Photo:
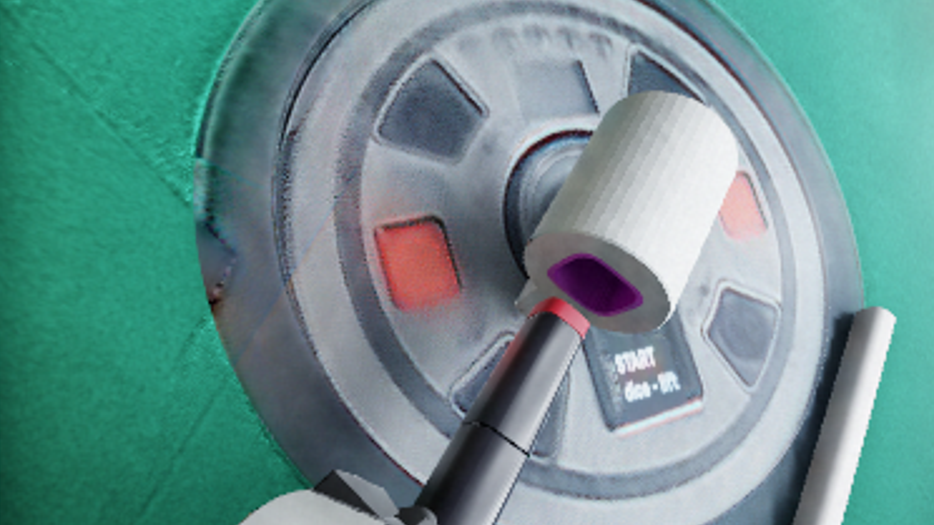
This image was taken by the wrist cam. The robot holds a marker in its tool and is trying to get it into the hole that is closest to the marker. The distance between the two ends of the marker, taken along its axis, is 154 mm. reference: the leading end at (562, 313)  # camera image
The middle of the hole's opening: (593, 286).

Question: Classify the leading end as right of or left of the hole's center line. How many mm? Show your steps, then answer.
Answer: Leading end at (562, 313), hole at (593, 286)
Gap along the axis ≈ 9.9 mm
Pushed straight in, it lands at (579, 282)
Its miss has a component of 14.7 px left
Scale that way ≈ 4.03 px/mm
Offset = 14.7 / 4.03 = 3.6 mm
Final answer: Left, 3.6 mm
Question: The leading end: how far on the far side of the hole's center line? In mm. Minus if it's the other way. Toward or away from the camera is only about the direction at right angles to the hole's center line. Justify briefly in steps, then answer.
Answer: Leading end at (562, 313), hole at (593, 286)
Gap along the axis ≈ 9.9 mm
Pushed straight in, it lands at (579, 282)
Its miss has a component of 3.3 px away from the camera
Scale that way ≈ 2.11 px/mm
Offset = 3.3 / 2.11 = 1.6 mm
Final answer: 1.6
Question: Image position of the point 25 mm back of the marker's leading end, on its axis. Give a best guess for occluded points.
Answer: (517, 397)
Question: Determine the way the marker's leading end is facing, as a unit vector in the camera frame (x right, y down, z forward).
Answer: [0.47, -0.79, 0.40]
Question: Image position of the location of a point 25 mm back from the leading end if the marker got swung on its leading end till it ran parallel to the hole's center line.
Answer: (516, 399)
